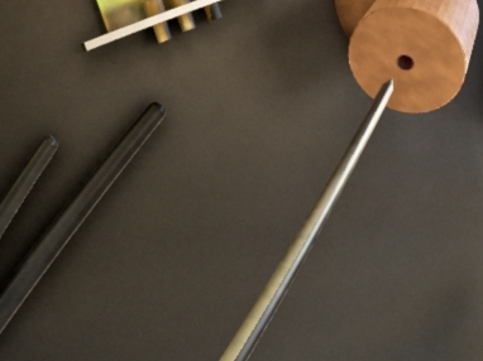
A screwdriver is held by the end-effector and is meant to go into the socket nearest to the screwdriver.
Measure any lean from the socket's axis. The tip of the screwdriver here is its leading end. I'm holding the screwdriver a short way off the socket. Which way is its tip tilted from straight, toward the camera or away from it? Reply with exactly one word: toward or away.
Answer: away

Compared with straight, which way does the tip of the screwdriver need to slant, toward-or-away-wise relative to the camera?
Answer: Toward the camera

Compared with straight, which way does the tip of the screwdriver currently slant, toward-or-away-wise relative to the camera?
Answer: Away from the camera

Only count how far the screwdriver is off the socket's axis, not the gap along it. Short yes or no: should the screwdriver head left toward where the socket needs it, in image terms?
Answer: No

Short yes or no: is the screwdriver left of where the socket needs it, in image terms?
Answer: Yes

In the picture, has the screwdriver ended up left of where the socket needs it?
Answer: Yes
